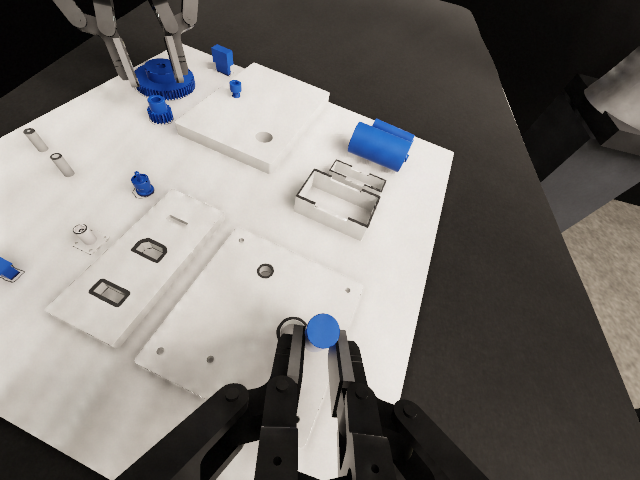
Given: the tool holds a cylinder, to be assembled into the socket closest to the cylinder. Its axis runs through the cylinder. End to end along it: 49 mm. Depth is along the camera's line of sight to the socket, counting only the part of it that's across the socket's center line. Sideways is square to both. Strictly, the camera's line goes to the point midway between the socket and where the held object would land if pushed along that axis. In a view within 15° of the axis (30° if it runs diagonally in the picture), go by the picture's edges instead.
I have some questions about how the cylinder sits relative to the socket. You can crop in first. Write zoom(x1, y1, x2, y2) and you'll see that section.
zoom(260, 280, 370, 390)
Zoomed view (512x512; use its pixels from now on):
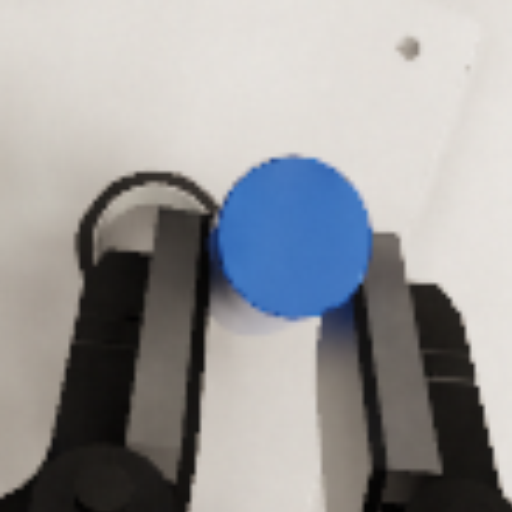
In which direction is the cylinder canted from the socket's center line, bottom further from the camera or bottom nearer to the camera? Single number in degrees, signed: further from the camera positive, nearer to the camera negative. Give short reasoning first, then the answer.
If it were straight, the cylinder would be seen about 16° from end-on
It's seen about 6° from end-on
Its back end leans 16 - 6 = 10° nearer to the camera, so its bottom points further from the camera
=> 10
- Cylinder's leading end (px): [253, 273]
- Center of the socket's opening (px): [155, 244]
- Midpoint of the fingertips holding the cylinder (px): [266, 324]
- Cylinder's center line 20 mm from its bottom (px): [267, 260]
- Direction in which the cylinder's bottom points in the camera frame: [-0.10, 0.40, 0.91]
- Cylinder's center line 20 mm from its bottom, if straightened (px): [277, 231]
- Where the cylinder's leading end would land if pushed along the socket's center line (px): [243, 291]
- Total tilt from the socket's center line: 10 degrees
